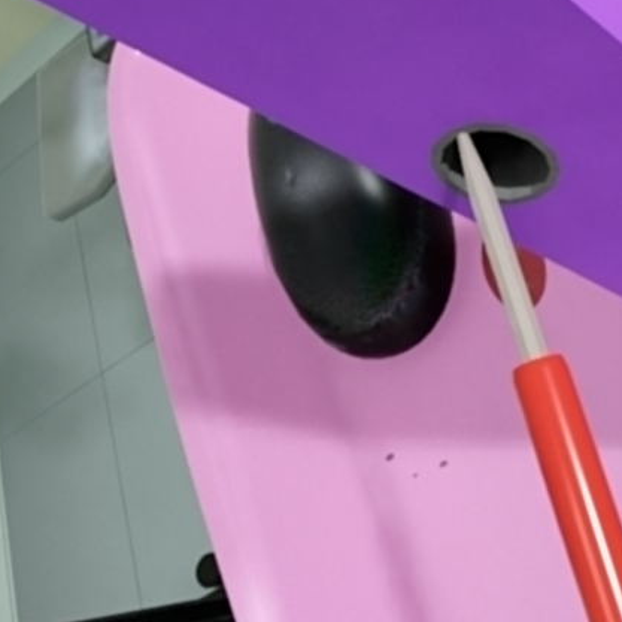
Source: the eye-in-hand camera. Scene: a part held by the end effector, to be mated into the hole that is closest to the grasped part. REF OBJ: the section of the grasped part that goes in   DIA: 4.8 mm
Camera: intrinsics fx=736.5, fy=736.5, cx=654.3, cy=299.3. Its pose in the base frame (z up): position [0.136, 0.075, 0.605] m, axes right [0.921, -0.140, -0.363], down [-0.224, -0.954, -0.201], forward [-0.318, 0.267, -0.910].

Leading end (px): (462, 135)
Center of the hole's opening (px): (496, 166)
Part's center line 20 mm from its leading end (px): (530, 341)
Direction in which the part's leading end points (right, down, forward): [-0.34, -0.91, 0.25]
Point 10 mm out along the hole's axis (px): (489, 253)
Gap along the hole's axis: 1.1 mm
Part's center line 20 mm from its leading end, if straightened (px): (440, 336)
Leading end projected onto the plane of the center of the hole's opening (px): (463, 126)
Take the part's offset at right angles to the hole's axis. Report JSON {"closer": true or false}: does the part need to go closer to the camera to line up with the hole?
{"closer": false}
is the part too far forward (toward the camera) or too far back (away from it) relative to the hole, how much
too far forward, 5.1 mm
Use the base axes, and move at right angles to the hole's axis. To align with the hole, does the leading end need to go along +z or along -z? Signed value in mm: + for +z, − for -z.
-5.8
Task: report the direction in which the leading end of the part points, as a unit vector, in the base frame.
[-0.19, 0.98, 0.08]
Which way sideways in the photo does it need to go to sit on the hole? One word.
right
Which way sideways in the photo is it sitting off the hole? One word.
left
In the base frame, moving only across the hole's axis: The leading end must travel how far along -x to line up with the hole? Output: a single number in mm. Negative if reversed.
0.5
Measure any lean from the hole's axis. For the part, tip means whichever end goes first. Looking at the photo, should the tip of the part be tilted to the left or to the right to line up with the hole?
To the right.
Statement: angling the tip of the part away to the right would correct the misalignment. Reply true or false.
true
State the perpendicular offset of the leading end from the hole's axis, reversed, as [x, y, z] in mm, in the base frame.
[-0.5, -1.5, -5.8]
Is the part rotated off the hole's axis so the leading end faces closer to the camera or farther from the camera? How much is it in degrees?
9 deg closer
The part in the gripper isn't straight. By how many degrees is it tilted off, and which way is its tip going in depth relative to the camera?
9°, tip toward the camera
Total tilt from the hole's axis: 22 deg
